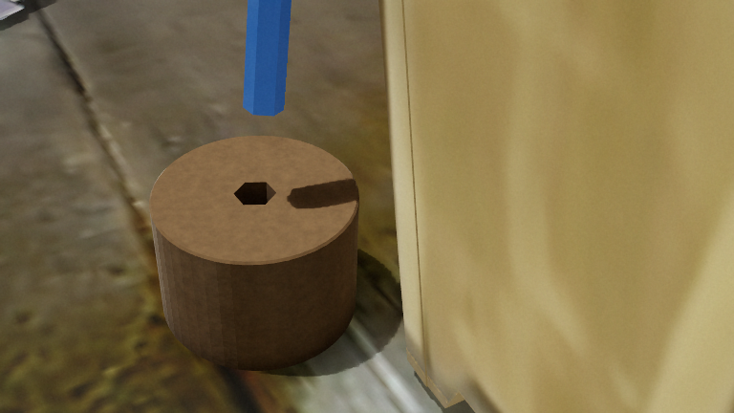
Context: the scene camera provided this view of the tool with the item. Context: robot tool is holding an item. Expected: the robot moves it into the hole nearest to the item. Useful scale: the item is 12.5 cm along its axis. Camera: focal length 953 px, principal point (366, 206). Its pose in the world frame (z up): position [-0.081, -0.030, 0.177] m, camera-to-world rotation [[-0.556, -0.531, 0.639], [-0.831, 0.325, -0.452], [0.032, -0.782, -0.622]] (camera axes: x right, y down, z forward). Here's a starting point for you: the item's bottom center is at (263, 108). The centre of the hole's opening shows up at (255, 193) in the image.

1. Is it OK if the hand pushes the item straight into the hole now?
No. Tilt the item's top 5° left and 10° to the near side, pivoting on its bottom. Shift the item 2.9 mm left and 1.1 mm to the far side. Then slide it straight in.

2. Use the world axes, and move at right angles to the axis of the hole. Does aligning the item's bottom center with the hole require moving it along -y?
no

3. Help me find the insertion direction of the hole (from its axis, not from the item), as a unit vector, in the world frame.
[0.00, 0.00, -1.00]

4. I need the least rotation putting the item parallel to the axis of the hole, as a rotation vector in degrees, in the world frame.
[-9, -6, 0]

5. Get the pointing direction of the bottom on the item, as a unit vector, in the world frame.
[-0.11, 0.16, -0.98]

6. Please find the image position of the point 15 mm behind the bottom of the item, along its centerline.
(267, 46)

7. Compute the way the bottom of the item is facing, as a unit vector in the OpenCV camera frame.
[-0.10, 0.88, 0.47]

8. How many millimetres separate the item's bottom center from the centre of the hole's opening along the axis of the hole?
25.3 mm

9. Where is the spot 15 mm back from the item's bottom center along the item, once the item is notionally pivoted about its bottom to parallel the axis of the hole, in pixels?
(261, 50)

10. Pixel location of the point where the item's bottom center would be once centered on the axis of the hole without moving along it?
(250, 106)

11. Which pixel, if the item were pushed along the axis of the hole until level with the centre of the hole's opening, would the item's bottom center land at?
(267, 195)
